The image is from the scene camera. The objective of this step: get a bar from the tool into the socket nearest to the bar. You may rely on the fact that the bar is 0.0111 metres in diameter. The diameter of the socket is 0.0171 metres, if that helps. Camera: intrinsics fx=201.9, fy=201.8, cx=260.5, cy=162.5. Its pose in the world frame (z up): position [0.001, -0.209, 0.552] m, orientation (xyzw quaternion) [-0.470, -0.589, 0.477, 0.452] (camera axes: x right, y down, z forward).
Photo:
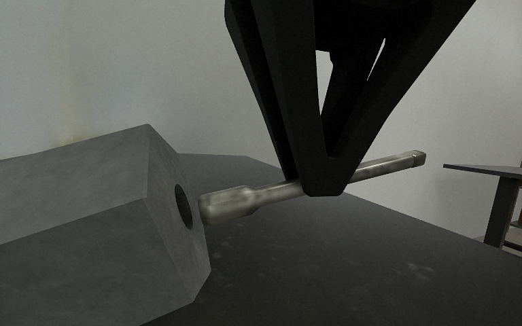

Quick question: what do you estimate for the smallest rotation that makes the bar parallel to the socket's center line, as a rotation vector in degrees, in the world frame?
[6, 2, 0]
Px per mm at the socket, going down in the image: 2.8
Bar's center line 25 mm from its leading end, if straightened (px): (266, 188)
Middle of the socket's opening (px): (184, 206)
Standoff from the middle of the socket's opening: 5 mm
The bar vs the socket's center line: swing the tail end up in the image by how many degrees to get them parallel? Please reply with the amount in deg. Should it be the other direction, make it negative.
6
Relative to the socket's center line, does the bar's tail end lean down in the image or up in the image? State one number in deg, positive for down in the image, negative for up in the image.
6
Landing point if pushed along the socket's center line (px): (186, 216)
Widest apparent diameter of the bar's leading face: 32 px
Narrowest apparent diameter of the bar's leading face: 4 px
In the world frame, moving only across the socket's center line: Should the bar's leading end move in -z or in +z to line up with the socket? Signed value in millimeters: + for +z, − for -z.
3
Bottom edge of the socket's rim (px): (191, 229)
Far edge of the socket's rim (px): (189, 205)
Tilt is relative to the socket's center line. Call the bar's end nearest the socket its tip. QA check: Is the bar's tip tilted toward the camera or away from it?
The tip is tilted 2° toward the camera.
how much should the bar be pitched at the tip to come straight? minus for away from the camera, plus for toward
-2°
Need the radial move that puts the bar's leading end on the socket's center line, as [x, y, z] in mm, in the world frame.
[-1.9, -1.9, 2.8]
